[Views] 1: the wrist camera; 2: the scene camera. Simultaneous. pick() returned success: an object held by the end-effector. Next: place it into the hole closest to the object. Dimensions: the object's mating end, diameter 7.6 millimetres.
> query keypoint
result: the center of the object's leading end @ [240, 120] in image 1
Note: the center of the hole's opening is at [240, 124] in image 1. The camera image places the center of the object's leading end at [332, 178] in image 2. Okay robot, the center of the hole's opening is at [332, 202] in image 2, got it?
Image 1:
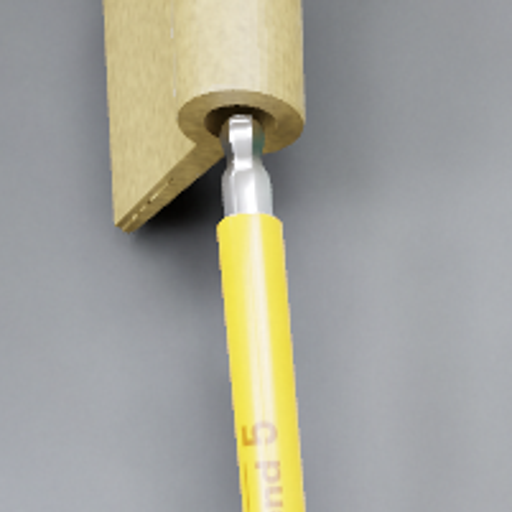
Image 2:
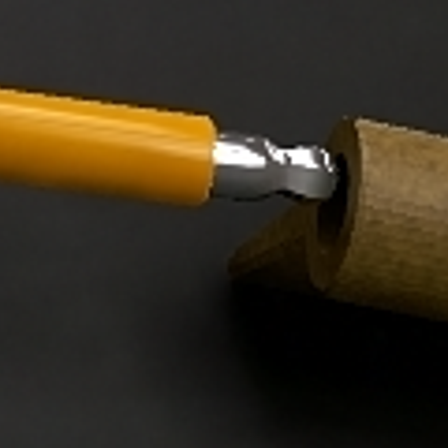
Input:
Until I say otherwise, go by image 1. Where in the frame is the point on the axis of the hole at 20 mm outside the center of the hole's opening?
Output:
[247, 298]

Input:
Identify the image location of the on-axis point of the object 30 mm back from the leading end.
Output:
[264, 388]

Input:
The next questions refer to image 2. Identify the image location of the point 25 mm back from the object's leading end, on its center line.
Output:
[48, 141]

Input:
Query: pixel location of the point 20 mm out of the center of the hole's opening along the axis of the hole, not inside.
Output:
[112, 156]

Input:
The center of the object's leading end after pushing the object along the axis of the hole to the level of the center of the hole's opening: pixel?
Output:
[343, 181]

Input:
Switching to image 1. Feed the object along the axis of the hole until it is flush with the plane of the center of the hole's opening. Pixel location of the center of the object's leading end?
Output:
[240, 111]

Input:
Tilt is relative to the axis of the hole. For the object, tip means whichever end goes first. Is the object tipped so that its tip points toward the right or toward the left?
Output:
Its tip points toward the left.

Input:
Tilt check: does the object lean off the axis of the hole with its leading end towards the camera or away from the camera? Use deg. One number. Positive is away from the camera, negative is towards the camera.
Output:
-2.8

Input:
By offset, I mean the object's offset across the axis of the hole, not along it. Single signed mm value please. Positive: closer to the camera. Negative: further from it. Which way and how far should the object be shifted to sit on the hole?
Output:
-3

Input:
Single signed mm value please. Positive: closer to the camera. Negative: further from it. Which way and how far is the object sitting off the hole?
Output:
3

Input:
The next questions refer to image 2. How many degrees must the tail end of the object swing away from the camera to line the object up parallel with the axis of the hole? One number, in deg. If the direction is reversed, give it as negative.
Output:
0.1
